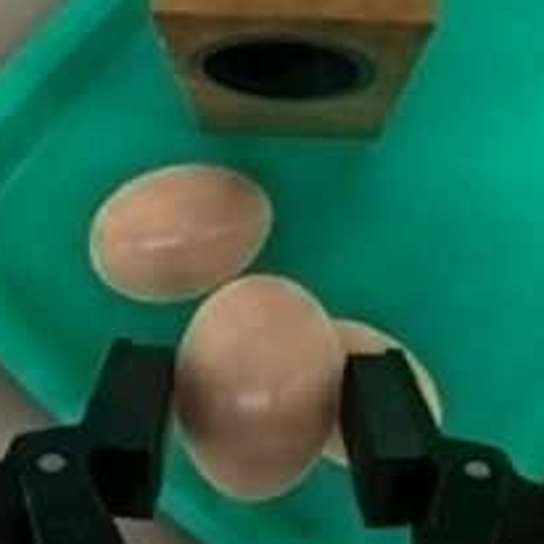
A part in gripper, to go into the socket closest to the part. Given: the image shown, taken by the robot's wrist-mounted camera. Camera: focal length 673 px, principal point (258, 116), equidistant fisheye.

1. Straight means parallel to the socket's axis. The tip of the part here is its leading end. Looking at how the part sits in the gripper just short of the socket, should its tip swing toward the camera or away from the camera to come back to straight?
Its tip should swing 6.4° away from the camera.

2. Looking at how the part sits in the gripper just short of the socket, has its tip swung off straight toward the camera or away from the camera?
Its tip has swung 6.4° toward the camera.

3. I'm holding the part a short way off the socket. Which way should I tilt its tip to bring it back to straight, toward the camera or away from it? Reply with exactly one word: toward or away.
away
